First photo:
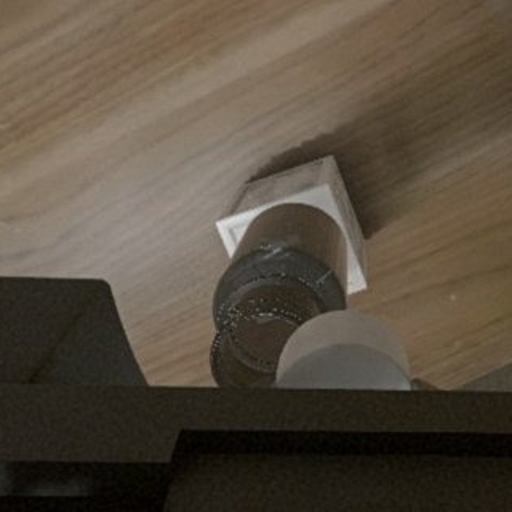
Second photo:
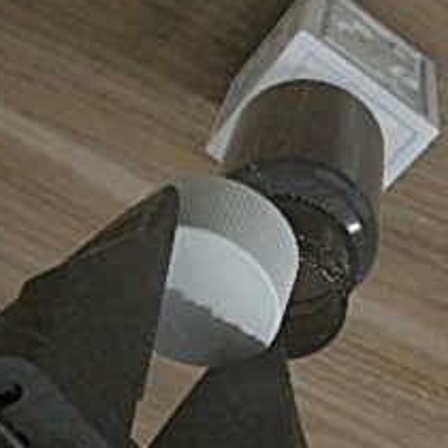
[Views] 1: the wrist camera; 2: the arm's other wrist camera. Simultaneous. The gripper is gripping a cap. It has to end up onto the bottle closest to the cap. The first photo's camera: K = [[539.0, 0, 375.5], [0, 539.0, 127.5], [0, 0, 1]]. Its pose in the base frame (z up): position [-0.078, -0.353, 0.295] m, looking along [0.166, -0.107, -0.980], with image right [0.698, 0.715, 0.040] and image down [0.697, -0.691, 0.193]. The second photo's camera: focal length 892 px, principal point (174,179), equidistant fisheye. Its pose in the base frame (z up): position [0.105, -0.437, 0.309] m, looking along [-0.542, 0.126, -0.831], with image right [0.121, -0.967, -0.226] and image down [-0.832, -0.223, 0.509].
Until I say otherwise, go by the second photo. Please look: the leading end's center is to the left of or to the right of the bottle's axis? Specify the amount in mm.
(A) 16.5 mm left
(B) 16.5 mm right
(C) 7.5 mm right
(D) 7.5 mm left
A
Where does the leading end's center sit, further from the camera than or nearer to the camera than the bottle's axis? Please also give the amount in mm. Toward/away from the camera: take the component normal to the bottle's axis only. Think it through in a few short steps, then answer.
The second photo: leading end at (213,247), bottle at (273,308)
The first photo: leading end at (343,371), bottle at (266,362)
Let g be the gap along the axis, d the offset away from the second photo's camera, and s the offset to the right in the second photo
s ≈ -16.5 mm
In the second photo it looks -10.1 mm out along the axis: 0.64 g + 0.77 d + 0.05 s = -10.1
In the first photo it looks -2.0 mm out along the axis: 0.58 g - 0.44 d + 0.68 s = -2.0
Solving: g = 4.1 mm, d = -15.5 mm
Answer: Nearer, 15.5 mm
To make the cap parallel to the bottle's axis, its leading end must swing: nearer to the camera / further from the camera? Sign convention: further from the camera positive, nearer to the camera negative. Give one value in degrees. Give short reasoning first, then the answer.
Leading end at (213,247)
10 mm back along its center line: (200,276)
If it were straight, that would be at (204,275)
The difference has a component of 1.9 px further from the camera
At about 3.77 px/mm, that's 1.9 / 3.77 = 0.5 mm
Its rear end leans asin(0.5 / 10) = 3° that way, so its leading end points nearer to the camera
Answer: 3
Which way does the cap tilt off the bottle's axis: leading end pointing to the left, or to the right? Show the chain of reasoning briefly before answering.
Leading end at (213,247)
10 mm back along its center line: (200,276)
If it were straight, that would be at (204,275)
The difference has a component of 3.3 px to the left
At about 4.84 px/mm, that's 3.3 / 4.84 = 0.7 mm
Its rear end leans asin(0.7 / 10) = 4° that way, so its leading end points to the right
Answer: Right
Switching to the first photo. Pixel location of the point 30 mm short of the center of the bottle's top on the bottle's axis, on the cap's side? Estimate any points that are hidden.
(246,441)
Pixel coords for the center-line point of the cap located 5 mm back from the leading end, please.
(343,381)
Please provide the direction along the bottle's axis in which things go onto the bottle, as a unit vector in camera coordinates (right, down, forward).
[-0.04, -0.19, 0.98]
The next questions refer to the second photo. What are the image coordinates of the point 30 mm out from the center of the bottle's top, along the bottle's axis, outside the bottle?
(253,400)
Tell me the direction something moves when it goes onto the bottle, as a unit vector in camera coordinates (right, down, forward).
[0.23, -0.51, 0.83]
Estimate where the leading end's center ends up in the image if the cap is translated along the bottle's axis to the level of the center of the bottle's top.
(217,236)
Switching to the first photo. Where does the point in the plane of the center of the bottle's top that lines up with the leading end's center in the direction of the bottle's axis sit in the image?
(343,362)
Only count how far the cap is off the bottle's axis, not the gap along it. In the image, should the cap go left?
Yes
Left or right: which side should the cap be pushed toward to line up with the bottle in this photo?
left
